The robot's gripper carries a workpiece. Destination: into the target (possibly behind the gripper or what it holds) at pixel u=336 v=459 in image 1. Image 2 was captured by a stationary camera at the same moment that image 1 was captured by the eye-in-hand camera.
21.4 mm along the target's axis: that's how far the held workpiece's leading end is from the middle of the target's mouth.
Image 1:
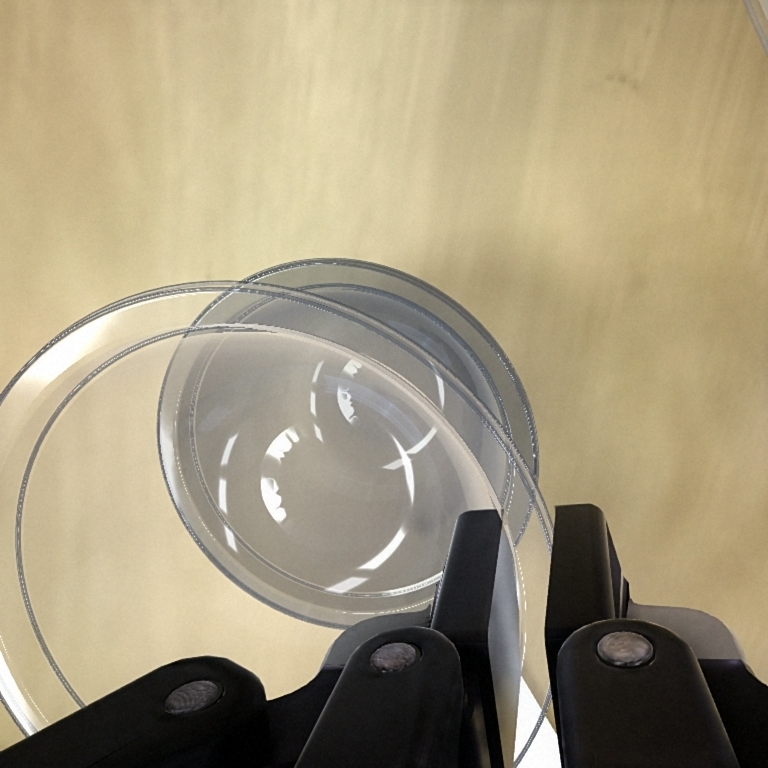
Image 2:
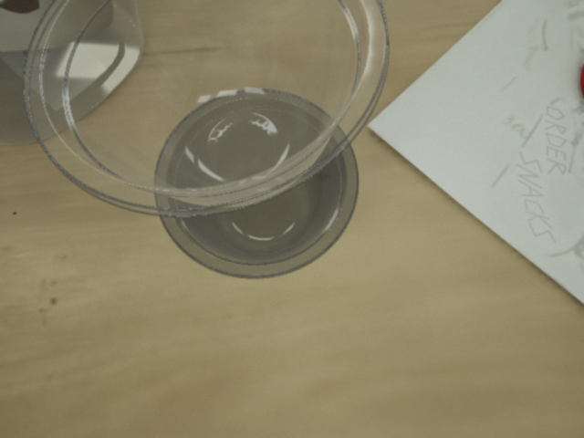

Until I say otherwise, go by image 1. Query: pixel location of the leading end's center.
(327, 485)

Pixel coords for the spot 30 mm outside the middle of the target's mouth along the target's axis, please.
(295, 511)

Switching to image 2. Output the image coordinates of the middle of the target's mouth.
(256, 174)

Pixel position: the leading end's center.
(243, 144)

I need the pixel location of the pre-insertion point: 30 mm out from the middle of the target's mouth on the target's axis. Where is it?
(249, 141)

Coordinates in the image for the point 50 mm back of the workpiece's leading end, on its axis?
(206, 49)

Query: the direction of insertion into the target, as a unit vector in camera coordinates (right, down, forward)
[-0.01, 0.29, 0.96]

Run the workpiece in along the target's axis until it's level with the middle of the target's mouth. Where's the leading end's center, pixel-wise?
(249, 167)

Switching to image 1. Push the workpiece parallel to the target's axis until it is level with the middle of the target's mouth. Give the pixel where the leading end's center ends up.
(353, 450)

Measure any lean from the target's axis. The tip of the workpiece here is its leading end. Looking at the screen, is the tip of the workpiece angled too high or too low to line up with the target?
Too low

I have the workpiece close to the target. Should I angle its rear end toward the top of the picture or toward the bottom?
Bottom

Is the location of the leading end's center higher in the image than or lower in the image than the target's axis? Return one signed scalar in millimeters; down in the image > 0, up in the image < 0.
-3

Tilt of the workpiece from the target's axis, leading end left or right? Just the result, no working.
left

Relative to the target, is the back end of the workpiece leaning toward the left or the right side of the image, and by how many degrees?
Toward the right side, 2 degrees

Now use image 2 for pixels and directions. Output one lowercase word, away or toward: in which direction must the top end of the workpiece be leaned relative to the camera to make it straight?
toward

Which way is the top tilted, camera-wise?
Away from the camera.
